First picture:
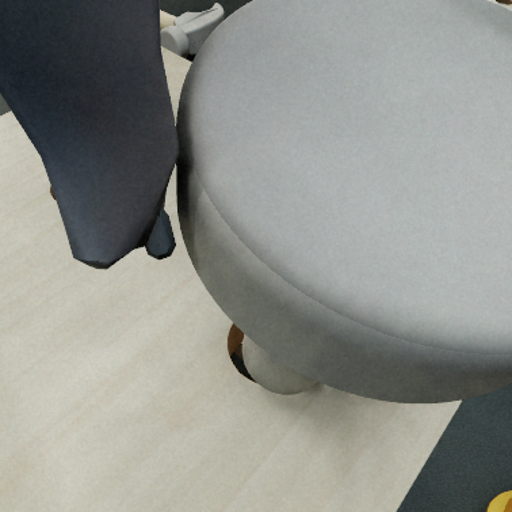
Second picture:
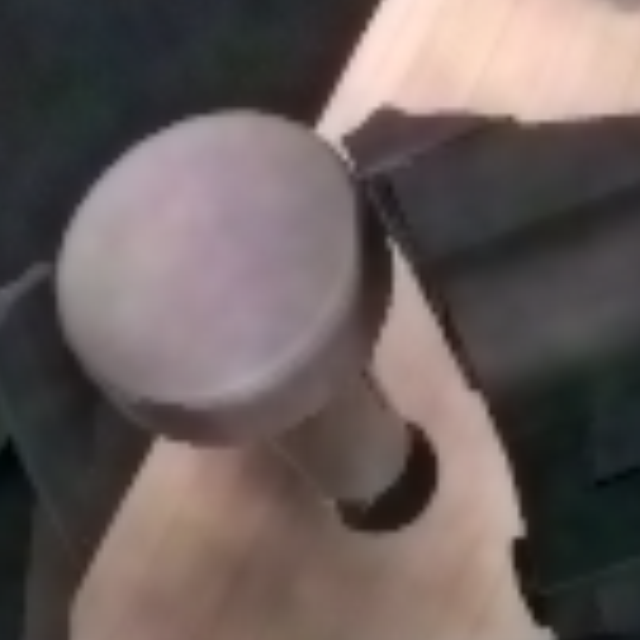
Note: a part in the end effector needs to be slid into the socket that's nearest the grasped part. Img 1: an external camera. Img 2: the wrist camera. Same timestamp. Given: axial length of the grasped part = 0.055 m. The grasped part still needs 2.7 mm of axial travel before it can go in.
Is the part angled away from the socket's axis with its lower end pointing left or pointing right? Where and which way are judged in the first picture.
left
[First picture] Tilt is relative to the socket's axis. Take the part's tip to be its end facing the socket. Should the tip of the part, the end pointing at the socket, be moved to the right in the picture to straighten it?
Yes
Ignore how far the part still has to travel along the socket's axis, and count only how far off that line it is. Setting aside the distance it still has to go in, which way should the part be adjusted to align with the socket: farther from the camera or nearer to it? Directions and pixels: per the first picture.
Farther
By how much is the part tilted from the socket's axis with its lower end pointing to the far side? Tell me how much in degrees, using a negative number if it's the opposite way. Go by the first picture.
+8
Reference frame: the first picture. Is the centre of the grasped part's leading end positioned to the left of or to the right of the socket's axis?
right
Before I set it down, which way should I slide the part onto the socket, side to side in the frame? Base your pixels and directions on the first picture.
Left
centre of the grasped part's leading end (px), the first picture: (283, 351)
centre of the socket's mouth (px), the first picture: (272, 342)
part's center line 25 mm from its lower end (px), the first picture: (319, 292)
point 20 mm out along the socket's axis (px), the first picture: (283, 278)
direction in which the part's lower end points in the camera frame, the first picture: [-0.08, 0.50, 0.86]
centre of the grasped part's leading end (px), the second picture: (356, 450)
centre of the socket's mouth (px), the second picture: (377, 472)
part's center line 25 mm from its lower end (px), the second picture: (296, 371)
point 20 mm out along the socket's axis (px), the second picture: (350, 436)
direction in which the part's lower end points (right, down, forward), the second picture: [0.35, 0.46, 0.82]
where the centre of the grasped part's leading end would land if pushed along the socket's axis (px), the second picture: (359, 455)
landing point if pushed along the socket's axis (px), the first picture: (282, 358)
